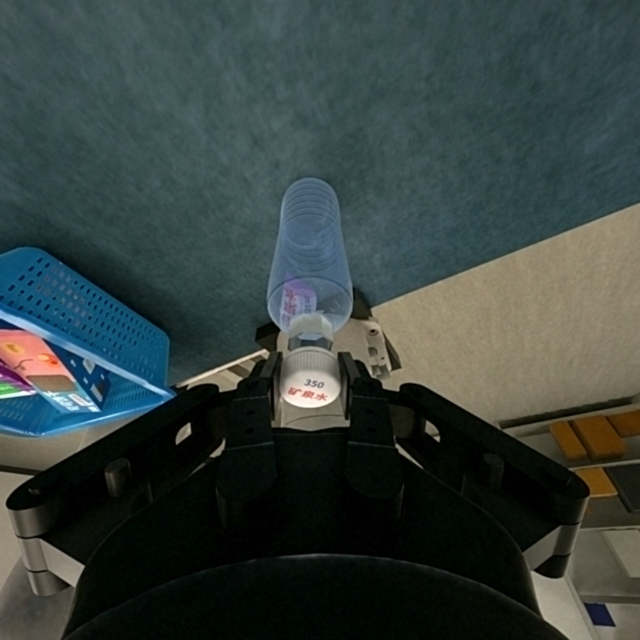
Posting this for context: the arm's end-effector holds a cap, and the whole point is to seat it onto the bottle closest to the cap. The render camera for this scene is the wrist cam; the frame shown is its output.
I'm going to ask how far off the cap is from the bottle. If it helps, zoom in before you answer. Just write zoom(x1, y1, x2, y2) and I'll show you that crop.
zoom(260, 320, 360, 420)
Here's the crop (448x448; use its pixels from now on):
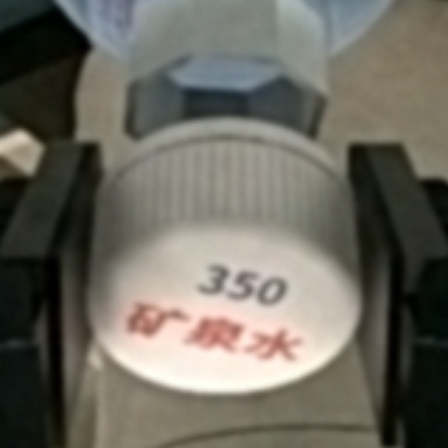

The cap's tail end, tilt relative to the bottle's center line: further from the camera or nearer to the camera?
Nearer

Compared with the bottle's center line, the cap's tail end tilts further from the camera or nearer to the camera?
Nearer

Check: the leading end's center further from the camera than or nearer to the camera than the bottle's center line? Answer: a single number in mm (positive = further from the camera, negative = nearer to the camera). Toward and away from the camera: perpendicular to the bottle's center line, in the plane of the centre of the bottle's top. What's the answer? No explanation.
6.6

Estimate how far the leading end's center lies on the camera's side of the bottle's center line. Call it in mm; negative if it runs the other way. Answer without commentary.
-6.6

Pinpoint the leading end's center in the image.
(225, 209)

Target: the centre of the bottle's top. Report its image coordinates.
(224, 115)

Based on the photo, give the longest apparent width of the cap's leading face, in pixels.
256

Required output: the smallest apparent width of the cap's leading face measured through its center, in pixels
172

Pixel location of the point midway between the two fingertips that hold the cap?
(224, 229)

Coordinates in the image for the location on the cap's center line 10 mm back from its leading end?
(225, 271)

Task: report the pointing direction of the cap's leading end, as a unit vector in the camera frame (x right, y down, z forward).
[-0.03, -0.62, 0.78]

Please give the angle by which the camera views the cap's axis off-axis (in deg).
48.6

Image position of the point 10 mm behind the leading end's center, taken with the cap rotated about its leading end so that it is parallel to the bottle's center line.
(224, 279)

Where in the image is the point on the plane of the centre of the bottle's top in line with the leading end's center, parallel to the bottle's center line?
(225, 144)

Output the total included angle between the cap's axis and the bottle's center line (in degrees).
10.3
